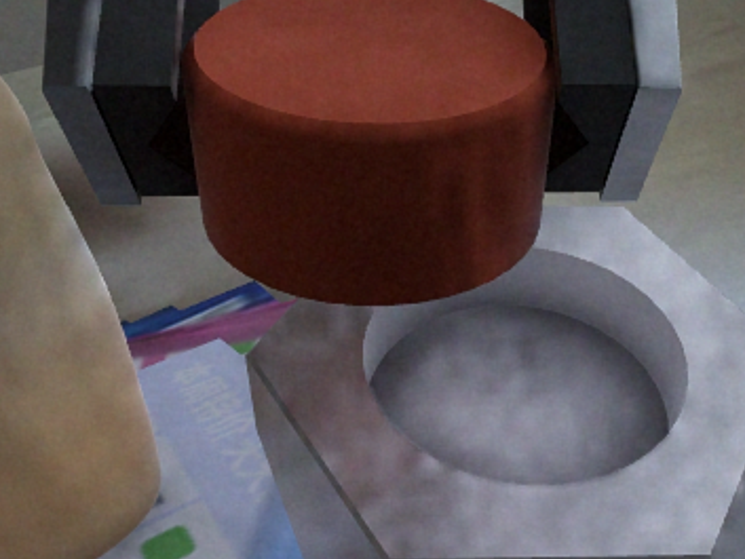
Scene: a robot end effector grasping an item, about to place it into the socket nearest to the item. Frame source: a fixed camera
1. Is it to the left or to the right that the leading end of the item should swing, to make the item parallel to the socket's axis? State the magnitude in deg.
left, 1°

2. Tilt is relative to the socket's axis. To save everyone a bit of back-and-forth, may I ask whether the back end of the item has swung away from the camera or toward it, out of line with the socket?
Away

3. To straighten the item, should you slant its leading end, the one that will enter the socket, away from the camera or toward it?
away

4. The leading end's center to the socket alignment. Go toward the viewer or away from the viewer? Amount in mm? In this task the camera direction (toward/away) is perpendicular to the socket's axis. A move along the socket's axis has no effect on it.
toward, 2.8 mm

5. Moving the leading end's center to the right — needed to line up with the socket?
yes

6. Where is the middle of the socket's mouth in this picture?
[525, 353]

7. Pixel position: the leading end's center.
[374, 205]

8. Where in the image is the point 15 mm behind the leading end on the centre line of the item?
[372, 86]

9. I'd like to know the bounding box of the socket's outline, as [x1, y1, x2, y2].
[363, 246, 687, 485]

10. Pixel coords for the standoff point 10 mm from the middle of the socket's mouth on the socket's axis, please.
[534, 298]

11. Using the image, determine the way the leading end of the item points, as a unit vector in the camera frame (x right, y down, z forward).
[-0.05, 0.75, 0.66]

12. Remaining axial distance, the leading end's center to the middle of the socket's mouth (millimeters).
20.8 mm

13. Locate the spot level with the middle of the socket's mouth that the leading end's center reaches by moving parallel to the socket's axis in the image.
[375, 327]

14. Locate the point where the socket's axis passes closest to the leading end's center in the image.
[544, 232]

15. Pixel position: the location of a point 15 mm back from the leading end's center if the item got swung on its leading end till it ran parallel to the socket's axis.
[372, 95]
